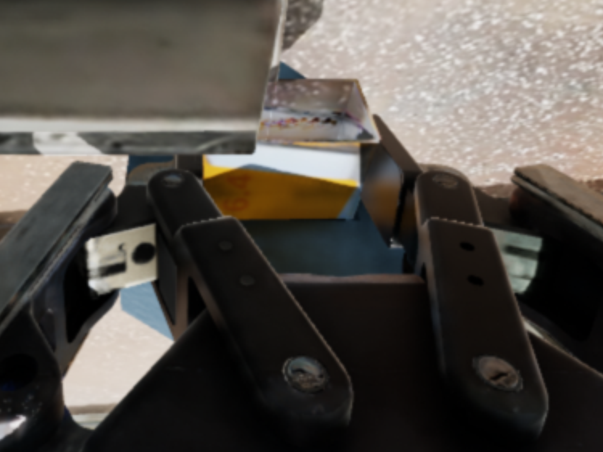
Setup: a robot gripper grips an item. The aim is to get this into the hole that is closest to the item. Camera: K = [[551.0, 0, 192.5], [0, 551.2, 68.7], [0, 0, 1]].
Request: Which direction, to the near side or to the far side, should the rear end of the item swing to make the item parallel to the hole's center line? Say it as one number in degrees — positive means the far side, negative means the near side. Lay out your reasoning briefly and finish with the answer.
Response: If it were straight, the item would be seen about 42° from end-on
It's seen about 39° from end-on
Its rear end leans 42 - 39 = 3° to the near side, so its leading end points to the far side
Answer: 3

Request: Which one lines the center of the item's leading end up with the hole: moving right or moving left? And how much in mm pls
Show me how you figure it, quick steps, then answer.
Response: Leading end at [268, 185], hole at [266, 180]
Gap along the axis ≈ 1.0 mm
Pushed straight in, it lands at [267, 187]
Its miss has a component of 1.9 px right
Scale that way ≈ 3.12 px/mm
Offset = 1.9 / 3.12 = 0.6 mm
Answer: left, 0.6 mm

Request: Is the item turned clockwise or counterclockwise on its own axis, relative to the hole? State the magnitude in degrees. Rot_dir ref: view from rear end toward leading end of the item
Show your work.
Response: Across its leading end, its midline runs from [191, 185] to [343, 184]
Matched to the hole, that would run from [191, 183] to [344, 187]
So it's rolled about 2° counterclockwise
Answer: counterclockwise, 2°

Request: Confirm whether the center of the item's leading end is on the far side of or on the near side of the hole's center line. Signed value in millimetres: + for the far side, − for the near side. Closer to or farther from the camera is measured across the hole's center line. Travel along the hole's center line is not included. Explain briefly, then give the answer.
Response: Leading end at [268, 185], hole at [266, 180]
Gap along the axis ≈ 1.0 mm
Pushed straight in, it lands at [267, 187]
Its miss has a component of 6.0 px to the near side
Scale that way ≈ 2.32 px/mm
Offset = 6.0 / 2.32 = 2.6 mm
Answer: -2.6

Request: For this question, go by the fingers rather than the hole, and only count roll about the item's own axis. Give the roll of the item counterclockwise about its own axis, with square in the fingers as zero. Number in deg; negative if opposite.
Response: 2

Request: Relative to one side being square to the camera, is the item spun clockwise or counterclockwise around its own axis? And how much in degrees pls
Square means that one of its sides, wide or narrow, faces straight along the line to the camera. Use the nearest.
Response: counterclockwise, 17°
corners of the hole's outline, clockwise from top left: [184, 145], [339, 149], [360, 221], [183, 217]
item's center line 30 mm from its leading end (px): [281, 119]
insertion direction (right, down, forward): [-0.03, 0.80, 0.60]
